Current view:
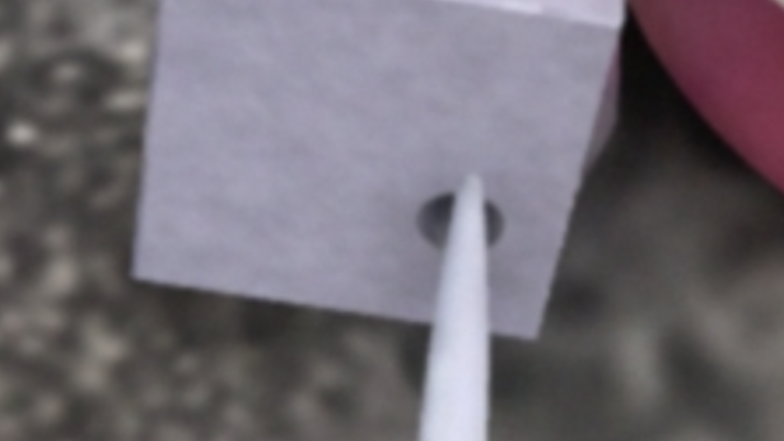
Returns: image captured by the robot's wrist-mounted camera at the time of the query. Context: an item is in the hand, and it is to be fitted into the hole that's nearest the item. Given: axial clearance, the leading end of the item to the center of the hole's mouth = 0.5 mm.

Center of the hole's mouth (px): (460, 223)
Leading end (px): (470, 183)
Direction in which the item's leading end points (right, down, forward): [0.00, -0.68, 0.73]
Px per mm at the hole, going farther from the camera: 7.3
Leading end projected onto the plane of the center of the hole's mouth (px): (470, 180)
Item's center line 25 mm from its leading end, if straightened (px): (451, 383)
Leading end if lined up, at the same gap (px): (460, 226)

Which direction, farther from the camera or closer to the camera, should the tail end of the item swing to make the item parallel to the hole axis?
Closer

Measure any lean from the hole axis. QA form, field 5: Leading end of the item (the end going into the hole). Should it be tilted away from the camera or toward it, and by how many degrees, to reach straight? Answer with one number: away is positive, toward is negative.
2°

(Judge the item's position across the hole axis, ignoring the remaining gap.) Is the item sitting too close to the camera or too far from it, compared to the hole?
Too close
